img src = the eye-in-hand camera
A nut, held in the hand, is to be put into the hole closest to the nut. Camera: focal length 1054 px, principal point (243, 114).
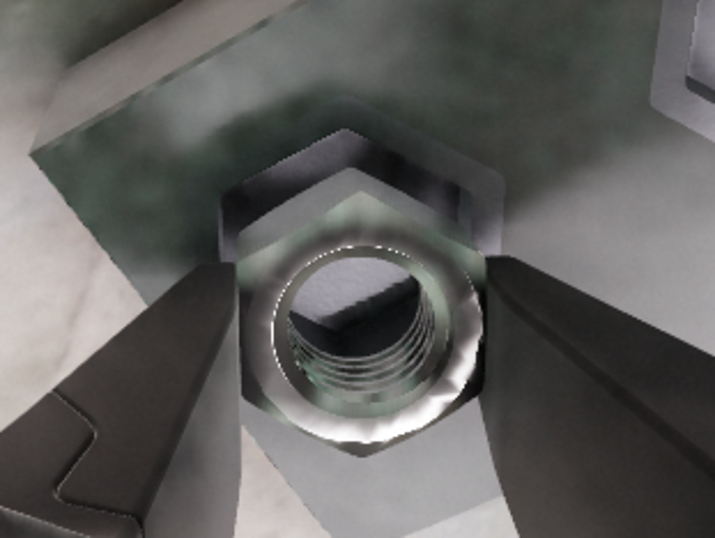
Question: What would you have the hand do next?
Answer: Tilt the nut's back end 3° to the left and 15° further from the camera, pivoting on its leading end. Then slide it straight in.
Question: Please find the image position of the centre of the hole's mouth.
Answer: (344, 257)
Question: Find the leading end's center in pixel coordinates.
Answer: (350, 288)
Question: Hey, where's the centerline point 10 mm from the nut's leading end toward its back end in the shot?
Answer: (360, 323)
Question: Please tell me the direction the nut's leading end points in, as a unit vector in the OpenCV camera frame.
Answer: [0.00, -0.18, 0.98]
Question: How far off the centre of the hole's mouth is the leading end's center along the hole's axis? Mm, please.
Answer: 5.7 mm
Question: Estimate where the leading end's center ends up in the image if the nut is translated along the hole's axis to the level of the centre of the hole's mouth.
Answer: (346, 258)
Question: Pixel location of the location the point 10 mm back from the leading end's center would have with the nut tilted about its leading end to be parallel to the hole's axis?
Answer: (357, 347)
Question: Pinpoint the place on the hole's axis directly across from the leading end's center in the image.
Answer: (347, 286)
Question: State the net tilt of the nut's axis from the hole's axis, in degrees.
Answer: 15°
